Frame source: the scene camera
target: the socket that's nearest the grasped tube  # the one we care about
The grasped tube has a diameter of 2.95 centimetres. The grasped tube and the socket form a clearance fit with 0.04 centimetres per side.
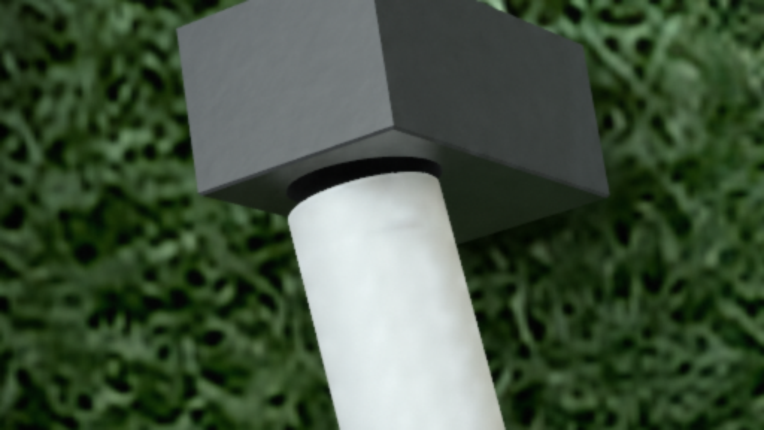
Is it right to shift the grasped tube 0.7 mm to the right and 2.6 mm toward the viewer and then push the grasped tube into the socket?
No. That move goes the wrong way. Tilt the grasped tube's tail end 6 degrees to the left, pivoting on its leading end. Move the grasped tube 0.7 mm to the right and 2.6 mm away from the viewer. Then push it straight in.
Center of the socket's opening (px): (364, 182)
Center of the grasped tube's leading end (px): (363, 199)
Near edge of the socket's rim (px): (360, 159)
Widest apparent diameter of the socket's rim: 158 px
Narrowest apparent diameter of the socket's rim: 45 px
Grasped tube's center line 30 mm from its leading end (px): (401, 350)
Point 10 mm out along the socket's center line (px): (371, 232)
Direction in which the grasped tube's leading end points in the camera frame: [-0.24, -0.93, 0.26]
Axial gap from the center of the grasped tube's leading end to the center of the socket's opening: 4.2 mm
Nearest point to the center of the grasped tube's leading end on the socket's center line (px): (367, 203)
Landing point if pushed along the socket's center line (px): (359, 178)
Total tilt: 6 degrees
